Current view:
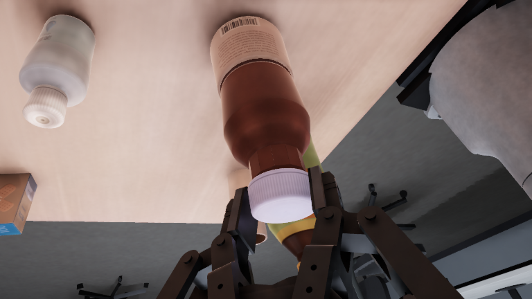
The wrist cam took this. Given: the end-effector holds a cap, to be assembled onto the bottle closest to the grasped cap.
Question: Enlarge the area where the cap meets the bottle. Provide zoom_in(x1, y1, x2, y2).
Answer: zoom_in(220, 130, 330, 240)
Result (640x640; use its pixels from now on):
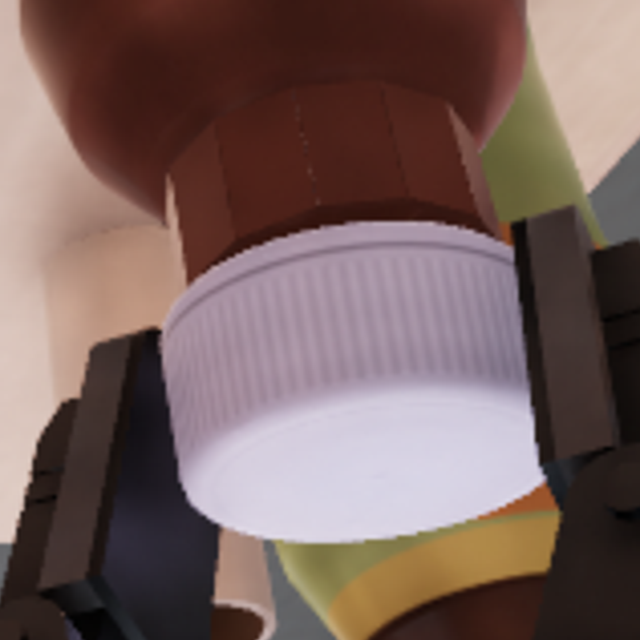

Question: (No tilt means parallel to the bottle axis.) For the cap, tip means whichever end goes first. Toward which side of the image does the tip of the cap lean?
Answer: Right

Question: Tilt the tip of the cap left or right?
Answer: Left

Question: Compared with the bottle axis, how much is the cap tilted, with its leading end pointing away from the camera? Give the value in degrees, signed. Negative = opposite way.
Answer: -3

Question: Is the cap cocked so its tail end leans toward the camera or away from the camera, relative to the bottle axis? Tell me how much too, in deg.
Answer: Away, 3 degrees
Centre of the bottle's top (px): (345, 292)
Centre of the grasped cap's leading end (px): (351, 312)
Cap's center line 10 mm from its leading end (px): (364, 397)
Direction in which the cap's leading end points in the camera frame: [-0.11, -0.83, 0.55]
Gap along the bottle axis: 2.5 mm
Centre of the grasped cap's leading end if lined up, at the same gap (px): (349, 312)
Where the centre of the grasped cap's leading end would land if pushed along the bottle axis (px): (347, 293)
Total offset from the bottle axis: 0.3 mm
